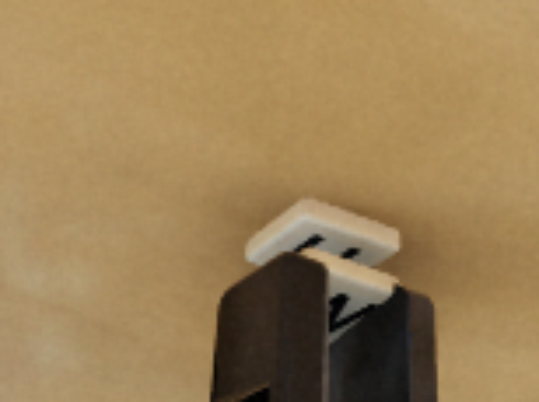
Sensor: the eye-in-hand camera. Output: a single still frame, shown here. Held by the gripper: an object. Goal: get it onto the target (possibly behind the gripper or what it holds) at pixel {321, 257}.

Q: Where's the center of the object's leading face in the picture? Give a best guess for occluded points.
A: [320, 290]

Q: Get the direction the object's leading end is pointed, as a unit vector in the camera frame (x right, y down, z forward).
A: [-0.09, -0.71, 0.70]

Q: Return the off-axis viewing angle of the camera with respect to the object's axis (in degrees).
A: 56

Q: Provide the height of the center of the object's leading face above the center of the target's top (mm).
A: 4.2

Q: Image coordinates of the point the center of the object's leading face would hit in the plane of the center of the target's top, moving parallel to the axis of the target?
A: [321, 267]

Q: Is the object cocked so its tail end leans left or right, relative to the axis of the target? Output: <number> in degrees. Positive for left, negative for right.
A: -7

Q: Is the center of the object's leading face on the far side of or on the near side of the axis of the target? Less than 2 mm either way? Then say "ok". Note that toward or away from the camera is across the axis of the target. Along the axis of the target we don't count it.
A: Far side

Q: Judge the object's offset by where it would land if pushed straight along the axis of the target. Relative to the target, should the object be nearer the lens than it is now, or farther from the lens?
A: Nearer

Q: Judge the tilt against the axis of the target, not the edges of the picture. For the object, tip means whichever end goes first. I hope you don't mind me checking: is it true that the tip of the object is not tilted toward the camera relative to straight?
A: Yes

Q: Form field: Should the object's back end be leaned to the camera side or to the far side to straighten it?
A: The back end should be leaned 9° to the far side.
